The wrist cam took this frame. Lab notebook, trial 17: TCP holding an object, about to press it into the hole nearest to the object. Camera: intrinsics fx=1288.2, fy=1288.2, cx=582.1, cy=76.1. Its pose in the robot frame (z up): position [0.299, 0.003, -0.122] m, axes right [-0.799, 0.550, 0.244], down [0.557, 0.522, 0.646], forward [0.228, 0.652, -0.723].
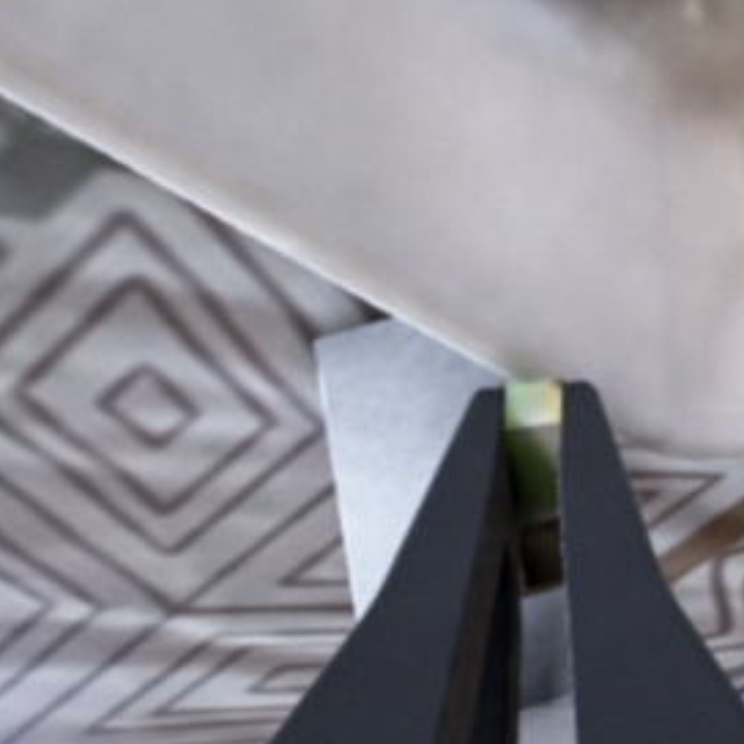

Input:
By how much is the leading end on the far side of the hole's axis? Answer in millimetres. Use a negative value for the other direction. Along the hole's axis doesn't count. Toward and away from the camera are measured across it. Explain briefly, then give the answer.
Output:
Leading end at x=543, y=498, hole at x=553, y=537
Gap along the axis ≈ 13.8 mm
Pushed straight in, it lands at x=556, y=560
Its miss has a component of 23.0 px nearer to the camera
Scale that way ≈ 8.23 px/mm
Offset = 23.0 / 8.23 = 2.8 mm
So: -2.8
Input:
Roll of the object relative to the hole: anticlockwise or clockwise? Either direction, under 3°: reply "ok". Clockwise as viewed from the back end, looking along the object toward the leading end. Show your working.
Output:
Across its leading end, its midline runs from x=513, y=503 to x=572, y=494
Matched to the hole, that would run from x=514, y=506 to x=572, y=491
So it's rolled about 7° clockwise
So: Clockwise
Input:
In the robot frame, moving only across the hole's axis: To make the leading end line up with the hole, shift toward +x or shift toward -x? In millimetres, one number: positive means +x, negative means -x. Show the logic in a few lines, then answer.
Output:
Move to the right ≈ 0.2 mm, along [-0.87, 0.49, 0.03]
Move further from the camera ≈ 2.8 mm, along [-0.03, 0.01, -1.00]
x: 0.2 × -0.87 + 2.8 × -0.03 = -0.3 mm
So: -0.3
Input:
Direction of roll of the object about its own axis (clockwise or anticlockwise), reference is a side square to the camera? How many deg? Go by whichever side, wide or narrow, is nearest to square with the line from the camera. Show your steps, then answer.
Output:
Across its leading end, its midline runs from x=513, y=503 to x=572, y=494
Square to the camera, that would run from x=513, y=503 to x=572, y=494
So it's rolled about 0°
So: 0°
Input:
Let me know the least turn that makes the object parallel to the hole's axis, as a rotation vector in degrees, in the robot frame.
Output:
[-19, 10, 5]
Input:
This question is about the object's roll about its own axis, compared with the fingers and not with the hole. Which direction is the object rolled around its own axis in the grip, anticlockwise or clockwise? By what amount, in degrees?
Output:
7° anticlockwise
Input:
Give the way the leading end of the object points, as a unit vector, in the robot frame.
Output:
[0.52, 0.77, 0.36]
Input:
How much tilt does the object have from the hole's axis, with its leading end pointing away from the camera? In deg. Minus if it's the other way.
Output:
-22
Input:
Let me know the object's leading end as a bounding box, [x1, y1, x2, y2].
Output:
[511, 470, 577, 529]
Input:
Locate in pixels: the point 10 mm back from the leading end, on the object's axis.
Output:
x=532, y=420
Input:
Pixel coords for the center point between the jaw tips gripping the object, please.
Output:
x=539, y=419
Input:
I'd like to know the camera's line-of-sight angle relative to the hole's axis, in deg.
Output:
28
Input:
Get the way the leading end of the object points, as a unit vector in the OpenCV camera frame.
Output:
[0.10, 0.93, 0.36]
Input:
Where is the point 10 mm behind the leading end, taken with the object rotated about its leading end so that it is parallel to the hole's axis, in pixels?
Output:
x=532, y=448
